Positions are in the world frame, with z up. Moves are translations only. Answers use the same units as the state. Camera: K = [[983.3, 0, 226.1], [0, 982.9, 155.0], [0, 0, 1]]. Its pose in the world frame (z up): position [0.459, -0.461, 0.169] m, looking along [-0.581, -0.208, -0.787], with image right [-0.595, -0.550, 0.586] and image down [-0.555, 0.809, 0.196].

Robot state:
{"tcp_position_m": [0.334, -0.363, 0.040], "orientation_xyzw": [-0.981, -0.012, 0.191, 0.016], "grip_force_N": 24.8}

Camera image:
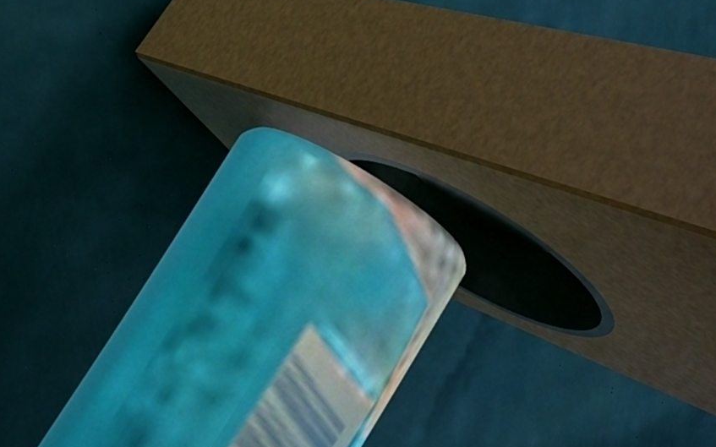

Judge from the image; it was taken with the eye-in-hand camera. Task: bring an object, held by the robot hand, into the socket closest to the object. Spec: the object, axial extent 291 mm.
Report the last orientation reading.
[-0.981, -0.012, 0.191, 0.016]

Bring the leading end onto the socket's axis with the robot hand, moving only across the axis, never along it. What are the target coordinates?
[0.319, -0.363, 0.053]

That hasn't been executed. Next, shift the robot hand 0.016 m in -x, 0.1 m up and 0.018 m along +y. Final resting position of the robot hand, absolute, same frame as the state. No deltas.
[0.318, -0.345, 0.140]
